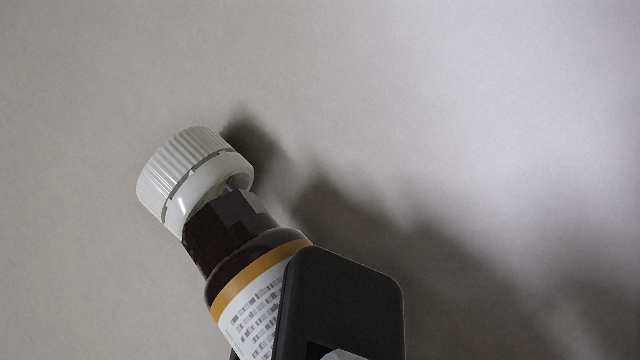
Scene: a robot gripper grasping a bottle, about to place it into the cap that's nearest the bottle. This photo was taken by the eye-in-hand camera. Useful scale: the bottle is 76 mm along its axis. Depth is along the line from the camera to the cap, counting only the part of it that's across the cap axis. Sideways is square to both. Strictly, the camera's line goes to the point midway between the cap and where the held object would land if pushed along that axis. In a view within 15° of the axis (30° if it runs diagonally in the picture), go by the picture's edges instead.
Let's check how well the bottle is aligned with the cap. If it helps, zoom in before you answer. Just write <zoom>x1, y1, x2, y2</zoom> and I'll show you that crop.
<zoom>90, 110, 340, 360</zoom>
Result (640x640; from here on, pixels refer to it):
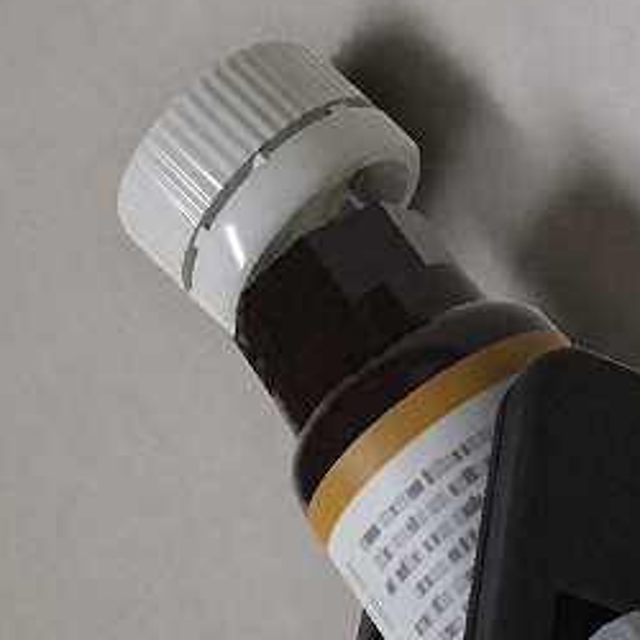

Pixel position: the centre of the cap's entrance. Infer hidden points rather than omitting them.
(330, 242)

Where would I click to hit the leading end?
(327, 275)

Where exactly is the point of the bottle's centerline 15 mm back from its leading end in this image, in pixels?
(431, 418)

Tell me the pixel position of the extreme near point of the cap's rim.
(301, 214)

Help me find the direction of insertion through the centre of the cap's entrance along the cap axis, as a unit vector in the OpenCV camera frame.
[-0.73, -0.63, 0.26]

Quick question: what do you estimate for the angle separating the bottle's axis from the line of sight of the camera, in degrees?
65.9

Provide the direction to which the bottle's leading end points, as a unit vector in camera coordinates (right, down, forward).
[-0.59, -0.72, 0.36]

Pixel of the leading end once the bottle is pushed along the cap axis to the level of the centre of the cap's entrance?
(290, 239)

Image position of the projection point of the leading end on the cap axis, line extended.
(366, 276)

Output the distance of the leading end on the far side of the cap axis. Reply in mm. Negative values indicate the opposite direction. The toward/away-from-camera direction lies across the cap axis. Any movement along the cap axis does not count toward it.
-7.3

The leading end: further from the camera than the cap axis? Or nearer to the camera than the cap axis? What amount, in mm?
7.3 mm nearer

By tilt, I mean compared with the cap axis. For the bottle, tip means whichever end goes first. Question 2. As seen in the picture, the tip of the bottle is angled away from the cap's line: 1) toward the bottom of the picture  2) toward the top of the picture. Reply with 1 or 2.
2

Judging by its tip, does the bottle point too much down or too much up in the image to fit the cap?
up

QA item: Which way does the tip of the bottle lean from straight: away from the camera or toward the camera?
The tip leans 4.9° away from the camera.

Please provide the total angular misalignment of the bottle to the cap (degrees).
10.7
